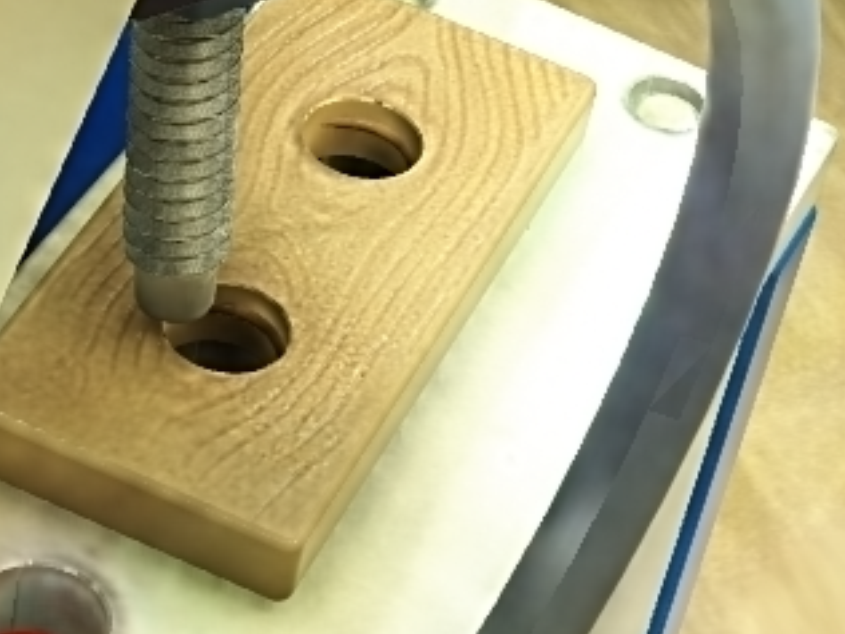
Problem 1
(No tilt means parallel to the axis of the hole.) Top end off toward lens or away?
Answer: away
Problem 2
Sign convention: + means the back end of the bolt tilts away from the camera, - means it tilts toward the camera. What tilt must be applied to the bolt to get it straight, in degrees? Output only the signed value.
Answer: -5
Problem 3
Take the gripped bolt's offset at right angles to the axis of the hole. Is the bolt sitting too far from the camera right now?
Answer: No
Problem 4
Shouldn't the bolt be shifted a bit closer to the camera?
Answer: No
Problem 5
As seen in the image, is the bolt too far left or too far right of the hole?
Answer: Too far left
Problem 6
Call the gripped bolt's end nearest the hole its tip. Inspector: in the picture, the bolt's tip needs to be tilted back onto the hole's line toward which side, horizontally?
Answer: Left
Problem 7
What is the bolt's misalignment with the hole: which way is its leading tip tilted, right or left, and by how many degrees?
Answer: Right, 6 degrees
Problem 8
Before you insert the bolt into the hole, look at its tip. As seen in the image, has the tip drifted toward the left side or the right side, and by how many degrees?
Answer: The right side, 6 degrees
